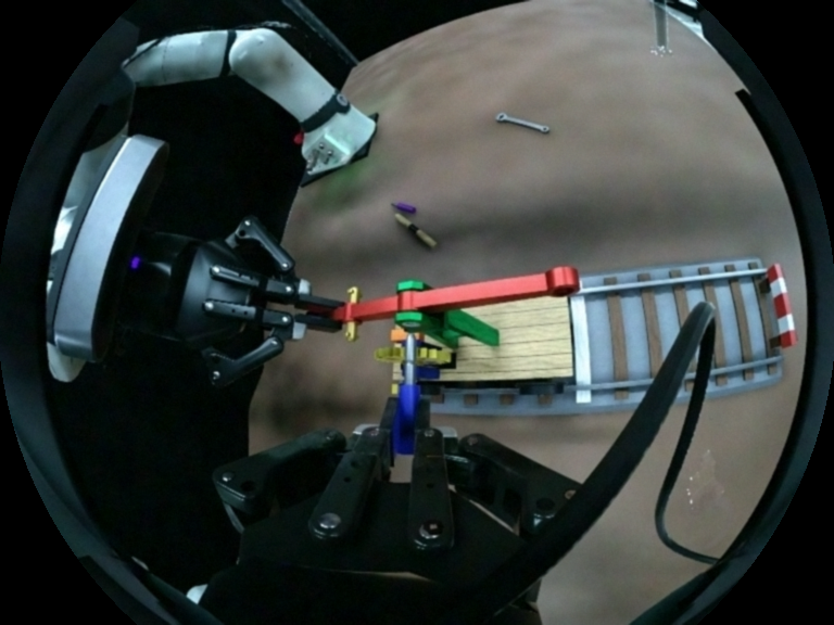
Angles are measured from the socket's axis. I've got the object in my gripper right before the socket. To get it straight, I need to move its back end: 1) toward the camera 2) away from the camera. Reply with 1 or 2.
2
